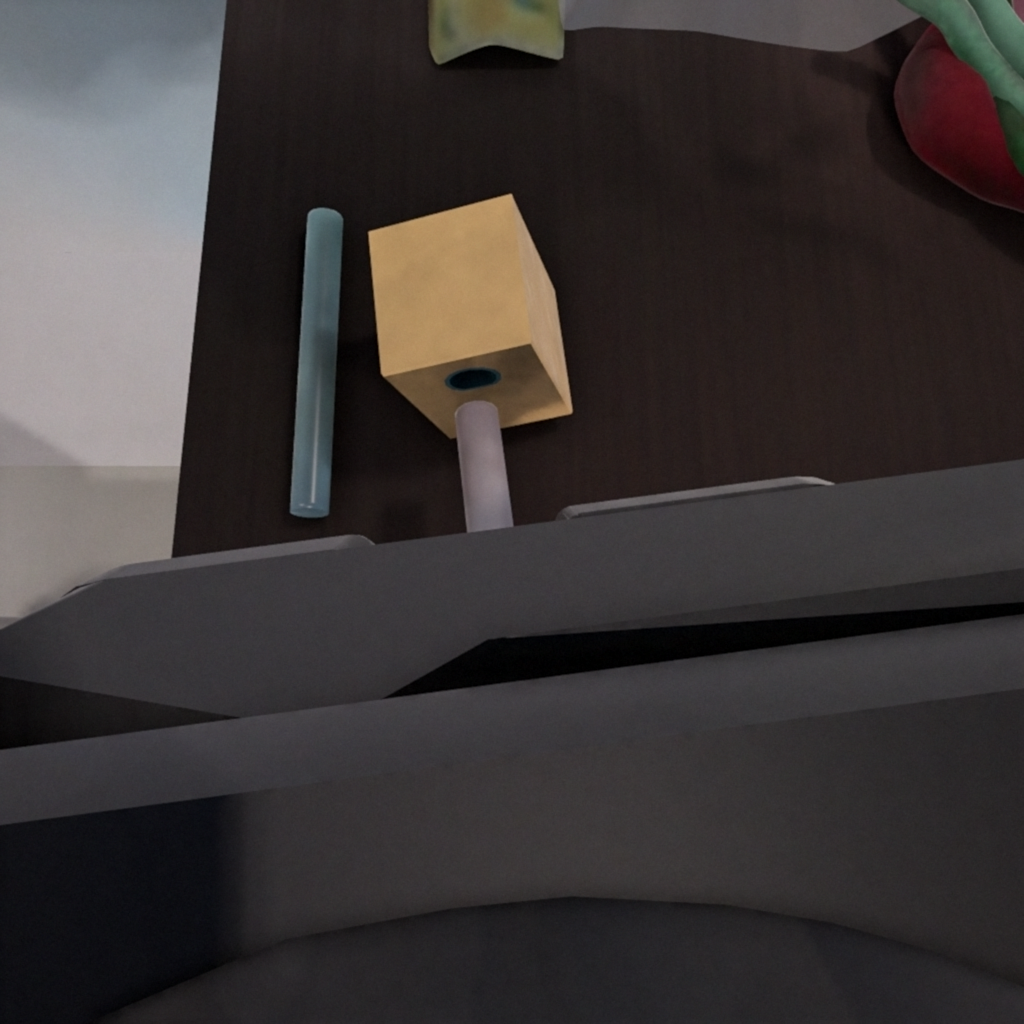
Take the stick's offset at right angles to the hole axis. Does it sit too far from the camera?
No.
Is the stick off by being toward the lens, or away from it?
Toward the lens, 2 mm.
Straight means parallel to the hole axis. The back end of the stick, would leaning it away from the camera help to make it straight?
Yes
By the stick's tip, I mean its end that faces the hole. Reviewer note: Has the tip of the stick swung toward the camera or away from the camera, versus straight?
The tip has swung 14.4° away from the camera.
